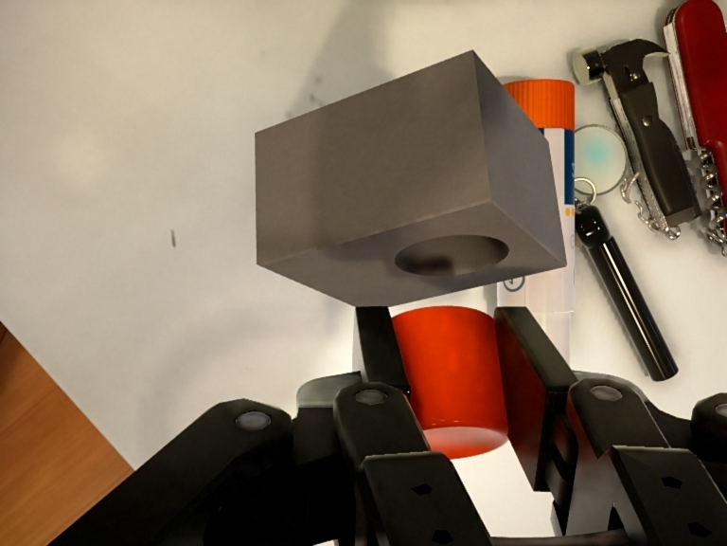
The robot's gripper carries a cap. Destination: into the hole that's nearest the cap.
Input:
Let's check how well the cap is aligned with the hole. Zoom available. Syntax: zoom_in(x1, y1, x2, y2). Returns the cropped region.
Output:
zoom_in(210, 146, 610, 546)
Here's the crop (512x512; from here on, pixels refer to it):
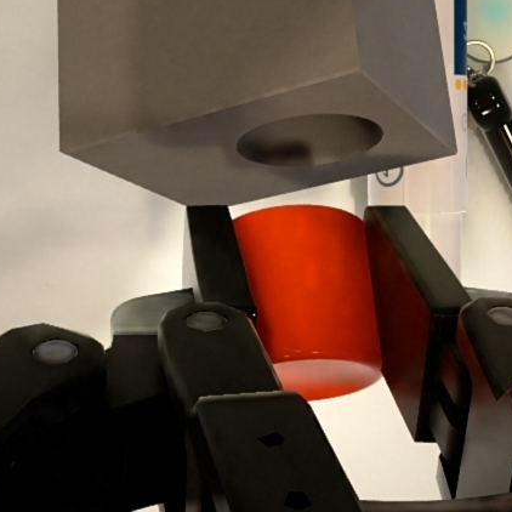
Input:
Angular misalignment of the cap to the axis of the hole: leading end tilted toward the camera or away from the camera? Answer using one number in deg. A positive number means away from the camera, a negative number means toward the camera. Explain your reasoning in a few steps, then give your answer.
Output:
If it were straight, the cap would be seen about 75° from end-on
It's seen about 66° from end-on
Its tail end leans 75 - 66 = 9° toward the camera, so its leading end points away from the camera
So: 9
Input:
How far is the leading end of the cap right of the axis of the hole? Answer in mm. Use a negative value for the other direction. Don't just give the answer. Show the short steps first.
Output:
Leading end at x=288, y=238, hole at x=309, y=141
Gap along the axis ≈ 22.4 mm
Pushed straight in, it lands at x=277, y=117
Its miss has a component of 29.2 px left
Scale that way ≈ 5.41 px/mm
Offset = 29.2 / 5.41 = 5.4 mm
So: -5.4
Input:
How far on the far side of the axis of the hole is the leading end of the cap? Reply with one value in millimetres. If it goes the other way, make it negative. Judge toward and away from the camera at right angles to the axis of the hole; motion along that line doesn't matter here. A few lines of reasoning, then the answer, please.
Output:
Leading end at x=288, y=238, hole at x=309, y=141
Gap along the axis ≈ 22.4 mm
Pushed straight in, it lands at x=277, y=117
Its miss has a component of 26.9 px toward the camera
Scale that way ≈ 1.93 px/mm
Offset = 26.9 / 1.93 = 13.9 mm
So: -13.9
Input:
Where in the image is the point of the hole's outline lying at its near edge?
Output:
x=307, y=114
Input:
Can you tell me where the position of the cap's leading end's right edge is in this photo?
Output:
x=367, y=230
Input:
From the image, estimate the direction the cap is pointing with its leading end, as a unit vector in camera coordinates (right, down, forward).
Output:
[-0.05, -0.88, 0.48]
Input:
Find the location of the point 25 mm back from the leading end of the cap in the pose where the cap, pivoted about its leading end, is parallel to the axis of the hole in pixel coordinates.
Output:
x=301, y=385
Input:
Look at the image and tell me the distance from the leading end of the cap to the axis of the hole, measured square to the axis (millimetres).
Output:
14.9 mm
